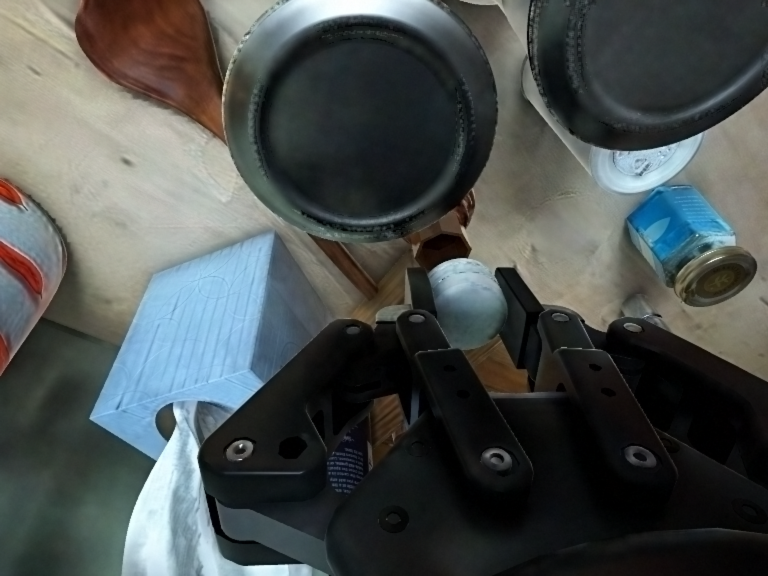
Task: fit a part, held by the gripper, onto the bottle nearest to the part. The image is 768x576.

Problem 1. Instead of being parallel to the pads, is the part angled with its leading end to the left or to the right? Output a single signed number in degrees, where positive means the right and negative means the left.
0
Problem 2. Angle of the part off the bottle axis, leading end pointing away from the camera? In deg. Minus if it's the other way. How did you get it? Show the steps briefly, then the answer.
If it were straight, the part would be seen about 45° from end-on
It's seen about 31° from end-on
Its back end leans 45 - 31 = 14° nearer to the camera, so its leading end points further from the camera
Answer: 14
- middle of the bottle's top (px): (443, 253)
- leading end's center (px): (458, 292)
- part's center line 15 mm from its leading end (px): (466, 312)
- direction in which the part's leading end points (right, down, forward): [-0.04, -0.48, 0.88]
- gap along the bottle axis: 24.6 mm
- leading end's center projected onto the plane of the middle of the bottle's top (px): (447, 252)
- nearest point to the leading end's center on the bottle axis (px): (453, 293)
